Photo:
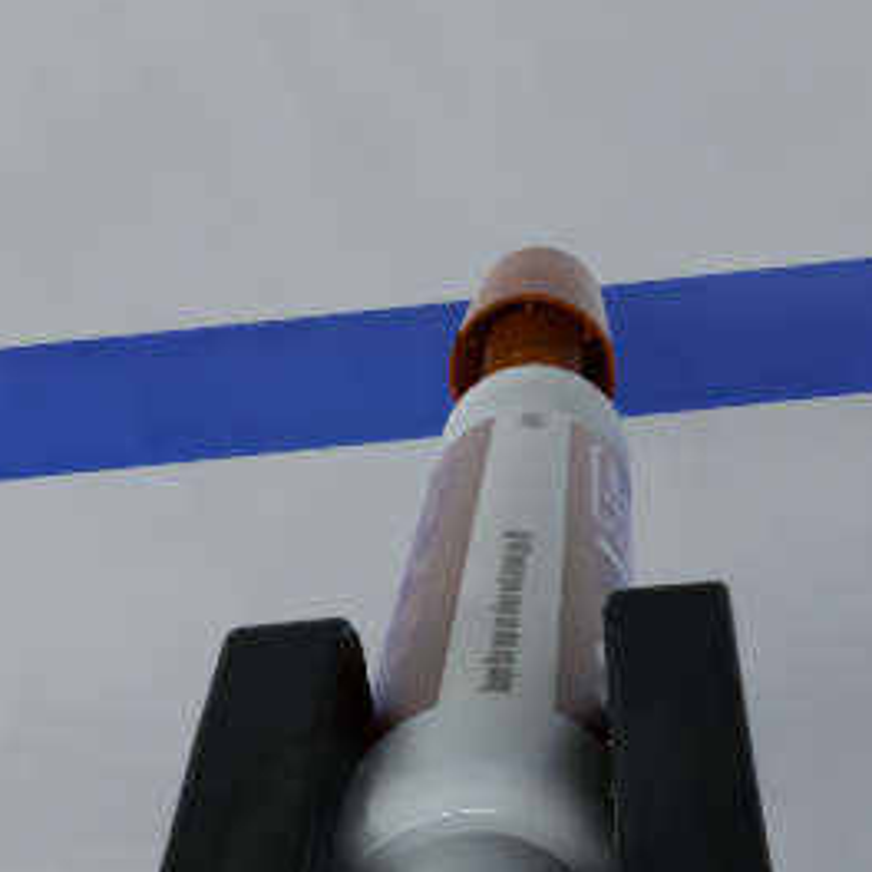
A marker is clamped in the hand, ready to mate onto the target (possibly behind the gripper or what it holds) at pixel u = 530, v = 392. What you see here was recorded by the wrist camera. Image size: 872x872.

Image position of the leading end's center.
(534, 455)
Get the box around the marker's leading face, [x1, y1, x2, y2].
[440, 363, 628, 546]
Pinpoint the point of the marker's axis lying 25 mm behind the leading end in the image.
(525, 536)
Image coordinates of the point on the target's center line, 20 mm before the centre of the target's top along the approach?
(520, 468)
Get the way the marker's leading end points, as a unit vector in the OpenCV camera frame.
[-0.02, -0.14, 0.99]
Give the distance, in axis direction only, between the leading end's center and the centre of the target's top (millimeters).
25.2
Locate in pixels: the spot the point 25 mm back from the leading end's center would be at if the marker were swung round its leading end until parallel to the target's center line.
(521, 577)
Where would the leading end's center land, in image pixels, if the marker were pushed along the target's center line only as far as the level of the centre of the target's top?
(545, 360)
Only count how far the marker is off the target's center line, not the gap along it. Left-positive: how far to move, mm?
1.2 mm
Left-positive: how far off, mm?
-1.2 mm
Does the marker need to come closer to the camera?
No.
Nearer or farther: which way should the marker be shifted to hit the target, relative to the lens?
Farther
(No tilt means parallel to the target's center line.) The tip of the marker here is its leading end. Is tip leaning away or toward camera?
away
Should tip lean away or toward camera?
toward
